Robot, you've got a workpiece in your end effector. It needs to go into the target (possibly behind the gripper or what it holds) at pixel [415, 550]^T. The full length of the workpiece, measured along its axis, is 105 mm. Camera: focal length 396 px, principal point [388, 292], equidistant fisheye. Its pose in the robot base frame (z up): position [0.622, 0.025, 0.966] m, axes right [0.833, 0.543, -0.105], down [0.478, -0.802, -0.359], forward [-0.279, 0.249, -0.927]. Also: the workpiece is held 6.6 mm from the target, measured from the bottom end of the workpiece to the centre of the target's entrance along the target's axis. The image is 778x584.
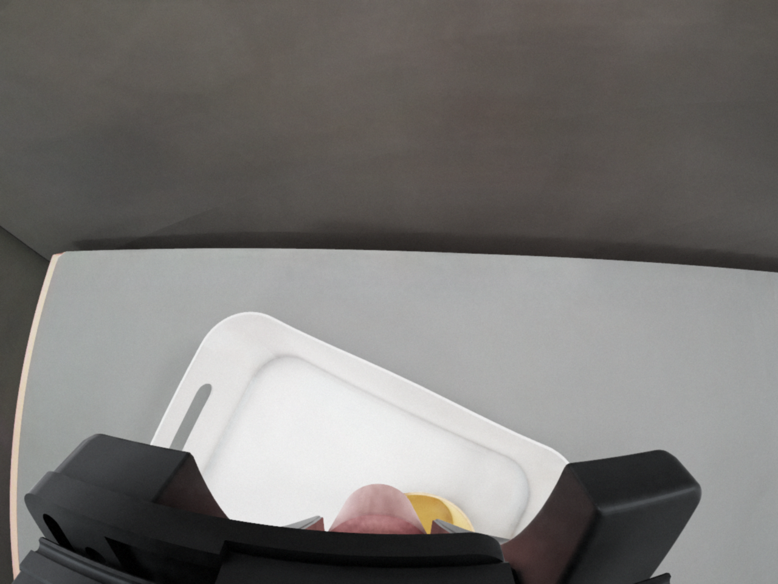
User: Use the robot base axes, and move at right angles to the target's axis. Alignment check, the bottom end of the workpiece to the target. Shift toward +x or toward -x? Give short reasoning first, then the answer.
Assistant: Move to the right ≈ 22.1 mm, along [0.84, 0.55, 0.00]
Move toward the bottom of the picture ≈ 22.5 mm, along [0.55, -0.84, 0.00]
x: 22.1 × 0.84 + 22.5 × 0.55 = 30.9 mm
Answer: +x
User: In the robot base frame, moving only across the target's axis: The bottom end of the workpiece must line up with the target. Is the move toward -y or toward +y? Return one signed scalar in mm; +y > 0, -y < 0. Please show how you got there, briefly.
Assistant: Move to the right ≈ 22.1 mm, along [0.84, 0.55, 0.00]
Move toward the bottom of the picture ≈ 22.5 mm, along [0.55, -0.84, 0.00]
y: 22.1 × 0.55 + 22.5 × -0.84 = -6.7 mm
Answer: -6.7
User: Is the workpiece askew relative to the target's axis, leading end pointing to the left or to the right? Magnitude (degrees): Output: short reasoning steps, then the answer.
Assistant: Leading end at [377, 518]
30 mm back along its center line: [377, 528]
If it were straight, that would be at [370, 529]
The difference has a component of 7.2 px to the right
At about 1.89 px/mm, that's 7.2 / 1.89 = 3.8 mm
Its tail end leans asin(3.8 / 30) = 7° that way, so its leading end points to the left
Answer: 7 degrees left
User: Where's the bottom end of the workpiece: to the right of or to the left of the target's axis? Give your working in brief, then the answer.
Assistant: Leading end at [377, 518], target at [415, 550]
Gap along the axis ≈ 6.6 mm
Pushed straight in, it lands at [379, 516]
Its miss has a component of 36.1 px to the left
Scale that way ≈ 1.63 px/mm
Offset = 36.1 / 1.63 = 22.1 mm
Answer: left
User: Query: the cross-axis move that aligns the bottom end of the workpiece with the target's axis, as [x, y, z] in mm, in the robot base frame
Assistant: [30.8, -6.8, 0.0]
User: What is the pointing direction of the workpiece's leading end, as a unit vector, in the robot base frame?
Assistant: [-0.10, -0.07, -0.99]
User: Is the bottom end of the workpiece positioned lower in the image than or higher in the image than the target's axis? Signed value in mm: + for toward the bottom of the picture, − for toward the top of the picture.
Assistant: -22.5
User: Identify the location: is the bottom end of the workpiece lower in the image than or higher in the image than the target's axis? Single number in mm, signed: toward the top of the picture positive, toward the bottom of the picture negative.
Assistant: 22.5
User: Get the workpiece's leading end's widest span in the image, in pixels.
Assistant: 73
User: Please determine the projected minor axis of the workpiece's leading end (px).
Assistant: 68
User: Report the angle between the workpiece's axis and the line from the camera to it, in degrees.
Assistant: 11
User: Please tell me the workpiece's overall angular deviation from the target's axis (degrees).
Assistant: 7
